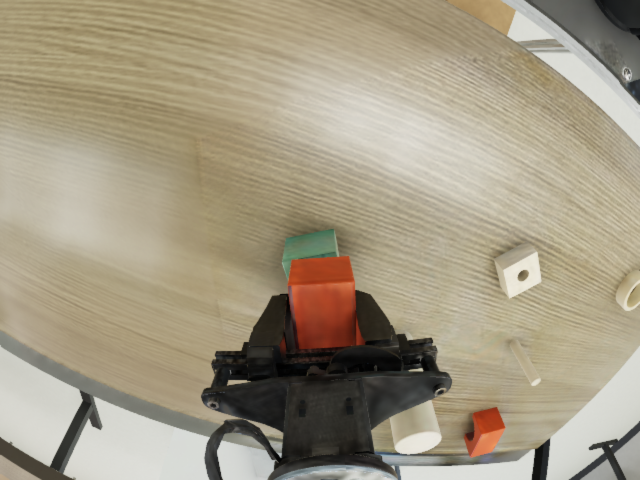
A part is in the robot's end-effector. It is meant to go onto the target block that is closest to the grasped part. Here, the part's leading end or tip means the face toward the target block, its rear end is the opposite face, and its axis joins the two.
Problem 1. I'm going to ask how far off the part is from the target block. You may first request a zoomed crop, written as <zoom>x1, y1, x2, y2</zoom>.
<zoom>230, 200, 390, 360</zoom>
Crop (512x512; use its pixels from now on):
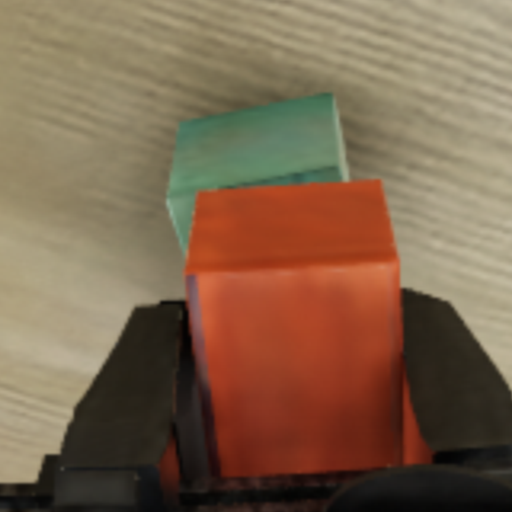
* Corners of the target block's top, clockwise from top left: (163, 198), (341, 163), (400, 422), (247, 448)
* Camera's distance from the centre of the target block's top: 19.4 cm
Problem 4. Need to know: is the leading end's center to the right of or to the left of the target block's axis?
Right
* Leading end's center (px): (301, 340)
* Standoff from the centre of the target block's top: 6 mm
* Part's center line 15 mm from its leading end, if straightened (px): (302, 396)
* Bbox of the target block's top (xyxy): [163, 163, 400, 448]
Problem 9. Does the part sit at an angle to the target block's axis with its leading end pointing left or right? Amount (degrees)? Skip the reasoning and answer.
0 degrees
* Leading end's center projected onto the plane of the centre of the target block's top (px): (300, 318)
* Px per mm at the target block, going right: 5.5
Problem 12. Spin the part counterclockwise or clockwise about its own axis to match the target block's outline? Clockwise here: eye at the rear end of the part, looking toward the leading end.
Counterclockwise
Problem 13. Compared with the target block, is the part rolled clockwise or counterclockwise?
Clockwise
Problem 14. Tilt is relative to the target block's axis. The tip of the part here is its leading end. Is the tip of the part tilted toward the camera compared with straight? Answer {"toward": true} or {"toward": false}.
{"toward": false}
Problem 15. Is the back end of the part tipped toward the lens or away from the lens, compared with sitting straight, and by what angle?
Toward the lens, 9°
